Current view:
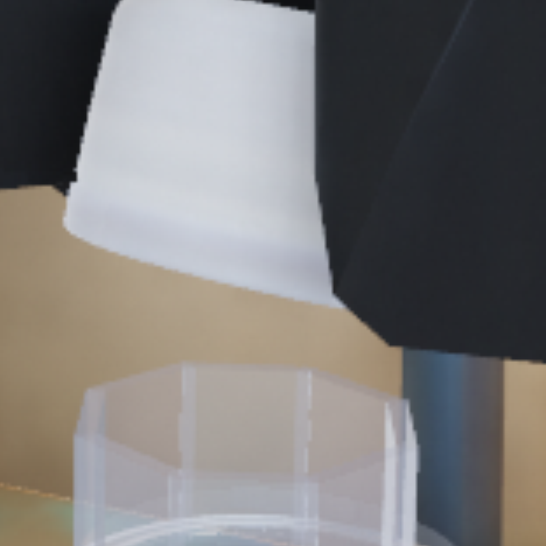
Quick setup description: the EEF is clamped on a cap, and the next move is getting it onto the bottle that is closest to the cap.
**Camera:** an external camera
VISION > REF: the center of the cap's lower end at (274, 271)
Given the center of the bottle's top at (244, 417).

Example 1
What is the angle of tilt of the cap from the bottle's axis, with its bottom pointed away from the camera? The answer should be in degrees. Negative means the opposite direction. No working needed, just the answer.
-10

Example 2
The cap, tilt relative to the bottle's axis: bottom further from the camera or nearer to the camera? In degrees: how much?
10 degrees nearer

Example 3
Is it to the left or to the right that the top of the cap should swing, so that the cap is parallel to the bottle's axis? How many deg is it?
11 degrees left

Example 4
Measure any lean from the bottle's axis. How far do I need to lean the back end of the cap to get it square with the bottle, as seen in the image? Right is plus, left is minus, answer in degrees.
-11°

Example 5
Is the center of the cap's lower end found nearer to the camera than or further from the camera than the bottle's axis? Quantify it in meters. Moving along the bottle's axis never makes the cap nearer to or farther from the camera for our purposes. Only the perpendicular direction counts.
0.002 m further
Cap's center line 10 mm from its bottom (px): (304, 129)
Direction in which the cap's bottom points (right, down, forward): [-0.21, 0.98, 0.01]
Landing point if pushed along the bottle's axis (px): (271, 409)
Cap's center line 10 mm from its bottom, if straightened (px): (277, 129)
